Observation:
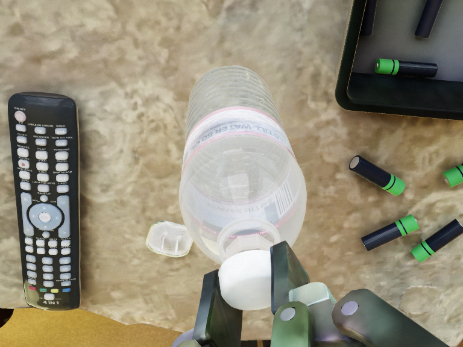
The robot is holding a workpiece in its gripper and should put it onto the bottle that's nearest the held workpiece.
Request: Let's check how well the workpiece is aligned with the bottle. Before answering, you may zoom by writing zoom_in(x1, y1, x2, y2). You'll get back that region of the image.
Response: zoom_in(180, 210, 300, 330)
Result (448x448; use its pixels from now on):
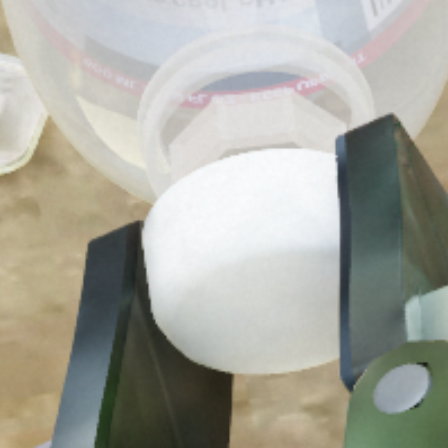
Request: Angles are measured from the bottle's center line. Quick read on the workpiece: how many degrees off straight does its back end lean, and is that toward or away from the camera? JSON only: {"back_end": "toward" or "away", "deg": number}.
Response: {"back_end": "away", "deg": 14.3}
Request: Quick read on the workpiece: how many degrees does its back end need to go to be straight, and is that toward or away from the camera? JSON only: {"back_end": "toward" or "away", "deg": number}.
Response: {"back_end": "toward", "deg": 14.3}
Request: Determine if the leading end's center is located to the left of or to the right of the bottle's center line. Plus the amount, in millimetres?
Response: Left, 0.2 mm
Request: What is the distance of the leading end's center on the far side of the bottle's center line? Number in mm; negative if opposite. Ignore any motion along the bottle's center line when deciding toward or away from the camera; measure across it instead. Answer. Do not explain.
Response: -2.2
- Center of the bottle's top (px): [266, 207]
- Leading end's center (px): [266, 224]
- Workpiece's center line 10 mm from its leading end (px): [280, 305]
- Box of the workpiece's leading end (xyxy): [142, 147, 390, 295]
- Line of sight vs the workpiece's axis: 55.6 degrees
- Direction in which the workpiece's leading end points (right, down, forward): [-0.11, -0.68, 0.72]
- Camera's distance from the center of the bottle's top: 19.8 cm
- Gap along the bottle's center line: 5.4 mm
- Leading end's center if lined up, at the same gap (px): [270, 240]
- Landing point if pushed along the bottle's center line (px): [262, 191]
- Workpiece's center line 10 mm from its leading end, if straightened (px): [275, 290]
